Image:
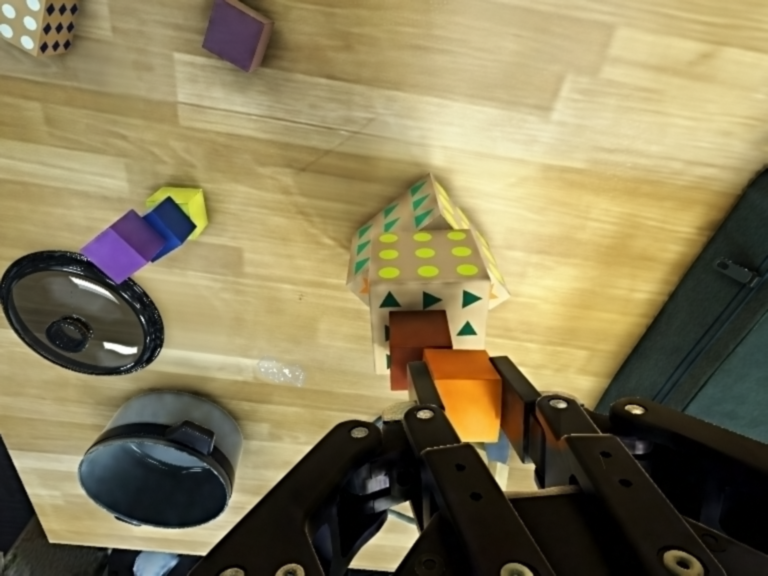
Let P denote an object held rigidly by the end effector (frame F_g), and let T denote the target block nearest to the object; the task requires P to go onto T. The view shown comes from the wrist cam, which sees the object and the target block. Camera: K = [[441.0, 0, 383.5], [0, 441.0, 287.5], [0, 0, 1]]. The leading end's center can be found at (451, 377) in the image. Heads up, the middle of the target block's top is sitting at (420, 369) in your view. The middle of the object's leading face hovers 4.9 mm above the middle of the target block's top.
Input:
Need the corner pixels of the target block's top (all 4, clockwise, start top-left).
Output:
(389, 347), (453, 345), (450, 390), (390, 391)
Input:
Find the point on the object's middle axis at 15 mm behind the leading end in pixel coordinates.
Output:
(460, 396)
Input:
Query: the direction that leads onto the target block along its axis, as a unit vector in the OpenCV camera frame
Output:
[0.00, -0.54, 0.84]
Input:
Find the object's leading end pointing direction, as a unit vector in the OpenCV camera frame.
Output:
[-0.06, -0.28, 0.96]
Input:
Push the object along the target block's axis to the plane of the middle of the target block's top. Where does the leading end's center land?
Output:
(450, 369)
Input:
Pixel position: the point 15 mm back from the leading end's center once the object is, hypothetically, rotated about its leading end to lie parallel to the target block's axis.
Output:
(457, 405)
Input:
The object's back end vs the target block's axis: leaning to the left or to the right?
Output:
Right
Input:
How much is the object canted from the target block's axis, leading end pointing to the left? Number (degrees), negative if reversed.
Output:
6
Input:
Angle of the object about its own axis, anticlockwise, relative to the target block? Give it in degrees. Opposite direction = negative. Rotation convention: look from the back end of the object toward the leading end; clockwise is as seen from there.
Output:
-5
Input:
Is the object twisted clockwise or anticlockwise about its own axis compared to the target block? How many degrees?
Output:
5° clockwise
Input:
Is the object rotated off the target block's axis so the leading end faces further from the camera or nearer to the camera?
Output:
Further
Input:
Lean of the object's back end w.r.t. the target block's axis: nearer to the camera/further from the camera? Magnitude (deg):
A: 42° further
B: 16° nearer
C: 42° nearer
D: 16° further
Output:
B
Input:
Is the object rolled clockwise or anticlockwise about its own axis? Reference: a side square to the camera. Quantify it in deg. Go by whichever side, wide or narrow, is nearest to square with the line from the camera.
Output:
26° clockwise
